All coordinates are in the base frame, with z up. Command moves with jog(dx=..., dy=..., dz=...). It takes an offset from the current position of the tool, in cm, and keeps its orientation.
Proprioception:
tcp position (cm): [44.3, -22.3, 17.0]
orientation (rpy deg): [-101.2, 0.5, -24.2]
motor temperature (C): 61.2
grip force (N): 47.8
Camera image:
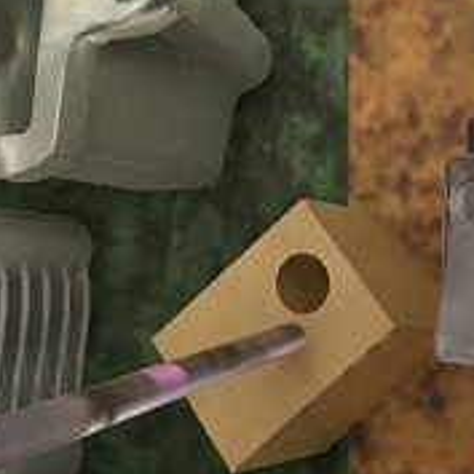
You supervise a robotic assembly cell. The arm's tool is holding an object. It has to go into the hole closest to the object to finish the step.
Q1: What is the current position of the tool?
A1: [44.3, -22.3, 17.0]
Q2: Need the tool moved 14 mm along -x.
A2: jog(dx=-1.4, dy=0.0, dz=0.0)
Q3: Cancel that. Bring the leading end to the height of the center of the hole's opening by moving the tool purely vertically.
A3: jog(dx=0.0, dy=0.0, dz=-0.2)
